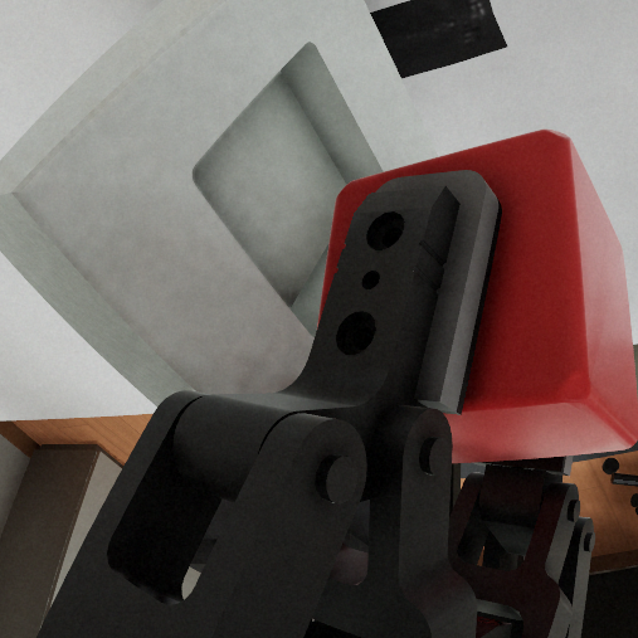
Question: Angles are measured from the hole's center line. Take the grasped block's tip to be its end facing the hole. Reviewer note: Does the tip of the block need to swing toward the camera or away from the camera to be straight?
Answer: The tip needs to swing 4° away from the camera.
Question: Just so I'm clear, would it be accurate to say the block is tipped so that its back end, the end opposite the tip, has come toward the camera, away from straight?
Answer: No
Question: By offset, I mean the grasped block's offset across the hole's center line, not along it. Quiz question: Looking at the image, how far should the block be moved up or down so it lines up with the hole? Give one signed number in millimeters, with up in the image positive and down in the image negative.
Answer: +33 mm
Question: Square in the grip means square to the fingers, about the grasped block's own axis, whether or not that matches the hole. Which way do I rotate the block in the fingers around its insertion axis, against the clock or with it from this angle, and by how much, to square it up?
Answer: With the clock, 2°
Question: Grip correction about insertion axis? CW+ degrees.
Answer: +2°
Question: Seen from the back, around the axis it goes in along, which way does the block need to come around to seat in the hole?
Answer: Clockwise
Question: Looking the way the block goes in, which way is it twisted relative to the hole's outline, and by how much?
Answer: Counterclockwise, 17°
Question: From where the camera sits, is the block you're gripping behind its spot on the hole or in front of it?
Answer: In front
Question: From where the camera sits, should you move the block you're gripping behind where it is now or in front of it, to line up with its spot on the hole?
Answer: Behind
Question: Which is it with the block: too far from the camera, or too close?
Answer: Too close to the camera, 4 mm.
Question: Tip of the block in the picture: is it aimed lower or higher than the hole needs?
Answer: lower
